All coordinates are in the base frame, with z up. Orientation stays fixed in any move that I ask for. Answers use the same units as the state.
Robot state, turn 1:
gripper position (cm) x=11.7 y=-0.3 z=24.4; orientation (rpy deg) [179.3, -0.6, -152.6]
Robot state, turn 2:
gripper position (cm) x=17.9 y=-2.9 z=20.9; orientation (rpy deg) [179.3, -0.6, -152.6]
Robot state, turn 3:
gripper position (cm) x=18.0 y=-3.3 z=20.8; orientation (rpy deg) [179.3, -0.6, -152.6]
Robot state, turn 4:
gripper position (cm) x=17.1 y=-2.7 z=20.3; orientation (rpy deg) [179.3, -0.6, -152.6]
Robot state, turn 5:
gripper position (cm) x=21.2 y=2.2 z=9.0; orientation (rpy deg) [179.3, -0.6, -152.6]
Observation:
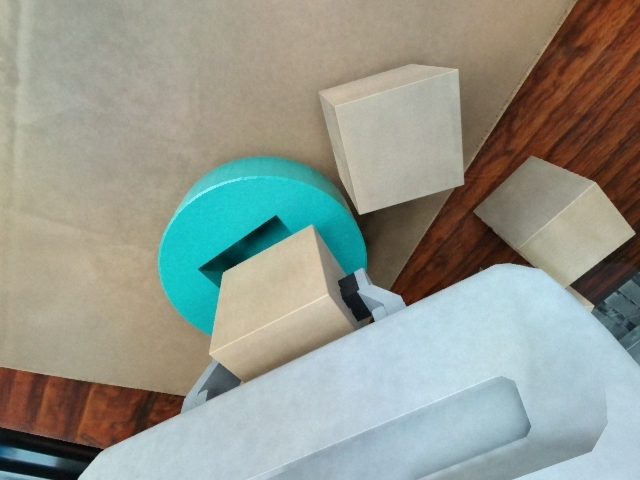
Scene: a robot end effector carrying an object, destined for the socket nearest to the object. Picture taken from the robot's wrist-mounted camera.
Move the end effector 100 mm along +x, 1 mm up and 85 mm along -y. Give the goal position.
x=31.2 y=-6.3 z=9.1
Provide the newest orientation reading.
[179.3, -0.6, -152.6]
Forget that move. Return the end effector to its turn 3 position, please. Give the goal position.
x=18.0 y=-3.3 z=20.8
